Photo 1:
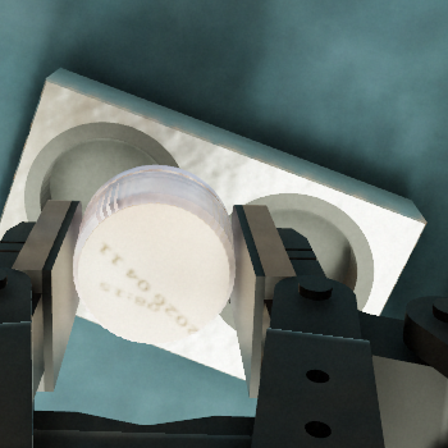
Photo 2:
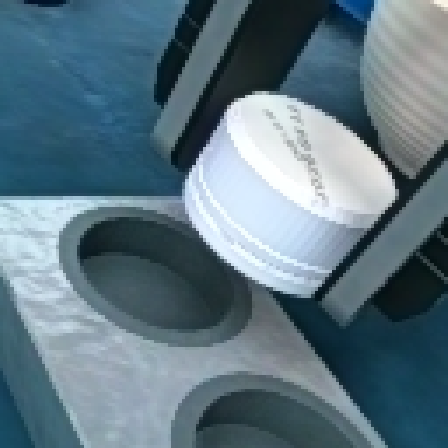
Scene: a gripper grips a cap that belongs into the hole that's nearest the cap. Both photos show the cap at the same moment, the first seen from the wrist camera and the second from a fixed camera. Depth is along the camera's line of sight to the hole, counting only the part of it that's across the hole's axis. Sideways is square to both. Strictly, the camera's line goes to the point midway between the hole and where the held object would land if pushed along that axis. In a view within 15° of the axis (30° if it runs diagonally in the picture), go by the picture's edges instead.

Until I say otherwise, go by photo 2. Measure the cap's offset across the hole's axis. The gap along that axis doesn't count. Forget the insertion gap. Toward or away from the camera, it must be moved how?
Away from the camera
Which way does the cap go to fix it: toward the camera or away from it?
Away from the camera, 5 mm.
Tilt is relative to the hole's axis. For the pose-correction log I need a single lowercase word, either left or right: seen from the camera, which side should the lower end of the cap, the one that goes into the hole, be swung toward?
right
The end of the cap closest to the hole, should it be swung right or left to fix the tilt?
It should be swung right.
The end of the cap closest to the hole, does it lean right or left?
It leans left.
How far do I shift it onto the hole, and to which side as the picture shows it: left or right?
14 mm to the left
